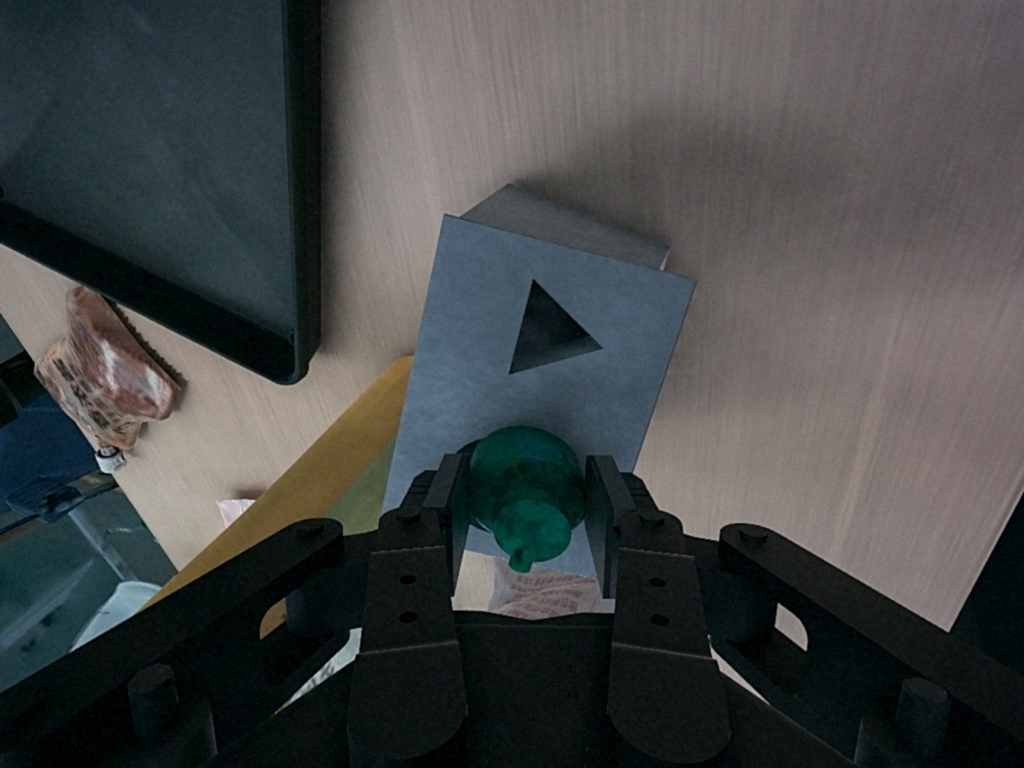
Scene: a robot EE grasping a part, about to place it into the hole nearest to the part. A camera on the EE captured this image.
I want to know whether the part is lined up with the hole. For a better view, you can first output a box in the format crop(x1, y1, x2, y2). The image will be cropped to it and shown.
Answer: crop(370, 320, 690, 640)
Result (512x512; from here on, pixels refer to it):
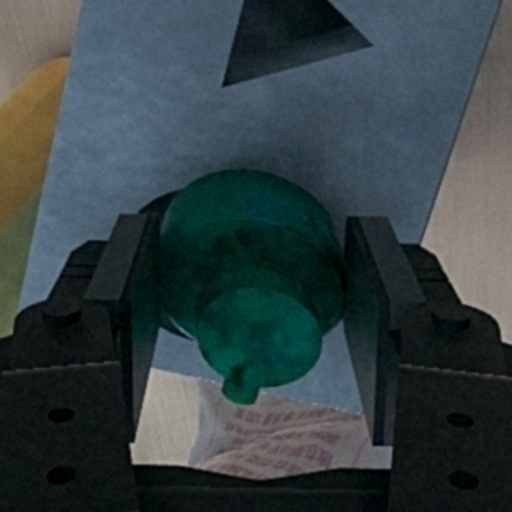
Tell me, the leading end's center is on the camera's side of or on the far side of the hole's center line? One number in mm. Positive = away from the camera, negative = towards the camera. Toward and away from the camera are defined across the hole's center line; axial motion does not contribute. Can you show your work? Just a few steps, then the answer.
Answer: Leading end at [251, 240], hole at [218, 267]
Gap along the axis ≈ 0.3 mm
Pushed straight in, it lands at [251, 239]
Its miss has a component of 27.3 px towards the camera
Scale that way ≈ 4.67 px/mm
Offset = 27.3 / 4.67 = 5.8 mm
Final answer: -5.8
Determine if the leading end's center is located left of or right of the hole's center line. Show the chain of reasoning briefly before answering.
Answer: Leading end at [251, 240], hole at [218, 267]
Gap along the axis ≈ 0.3 mm
Pushed straight in, it lands at [251, 239]
Its miss has a component of 32.9 px right
Scale that way ≈ 5.07 px/mm
Offset = 32.9 / 5.07 = 6.5 mm
Final answer: Right
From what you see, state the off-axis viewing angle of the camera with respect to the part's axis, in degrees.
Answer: 25 degrees
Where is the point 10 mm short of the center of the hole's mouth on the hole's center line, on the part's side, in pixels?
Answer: [218, 291]
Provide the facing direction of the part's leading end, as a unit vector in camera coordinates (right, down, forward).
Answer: [-0.01, -0.28, 0.96]
